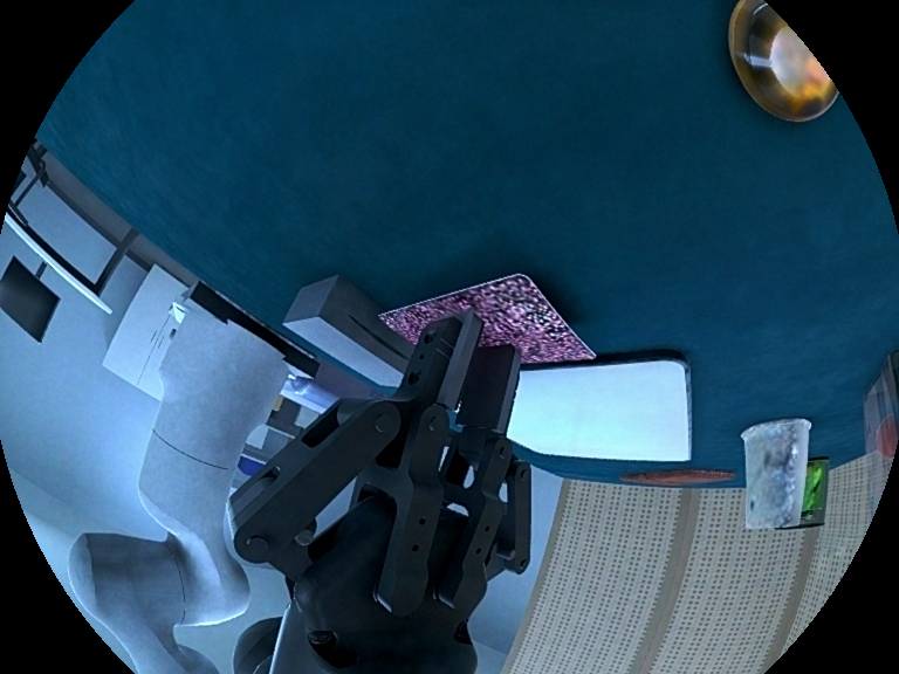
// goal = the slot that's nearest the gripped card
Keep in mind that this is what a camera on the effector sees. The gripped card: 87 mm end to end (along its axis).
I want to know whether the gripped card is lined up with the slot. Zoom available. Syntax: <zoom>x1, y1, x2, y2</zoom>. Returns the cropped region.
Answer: <zoom>300, 150, 660, 510</zoom>
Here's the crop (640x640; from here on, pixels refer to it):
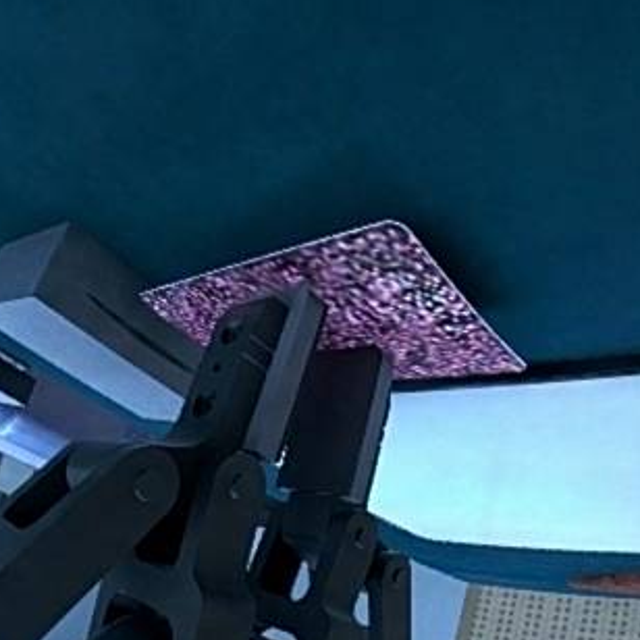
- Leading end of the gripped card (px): [210, 346]
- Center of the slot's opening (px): [151, 344]
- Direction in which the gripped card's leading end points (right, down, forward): [-0.66, 0.10, 0.74]
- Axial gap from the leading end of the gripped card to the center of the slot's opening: 18 mm
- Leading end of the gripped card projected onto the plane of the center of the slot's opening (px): [170, 347]
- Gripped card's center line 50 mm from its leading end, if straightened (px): [358, 340]
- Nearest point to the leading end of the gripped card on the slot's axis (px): [191, 343]

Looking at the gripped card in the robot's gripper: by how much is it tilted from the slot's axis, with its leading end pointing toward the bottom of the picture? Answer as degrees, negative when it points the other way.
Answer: 3

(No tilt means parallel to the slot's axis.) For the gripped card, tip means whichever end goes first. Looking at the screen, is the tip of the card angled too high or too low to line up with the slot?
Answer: Too low

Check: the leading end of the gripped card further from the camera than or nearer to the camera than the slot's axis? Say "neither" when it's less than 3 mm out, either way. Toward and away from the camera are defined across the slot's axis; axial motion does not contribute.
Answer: Further

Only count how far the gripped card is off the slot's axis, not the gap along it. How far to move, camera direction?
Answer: 8 mm toward the camera.

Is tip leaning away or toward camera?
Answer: away

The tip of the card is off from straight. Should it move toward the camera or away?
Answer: toward
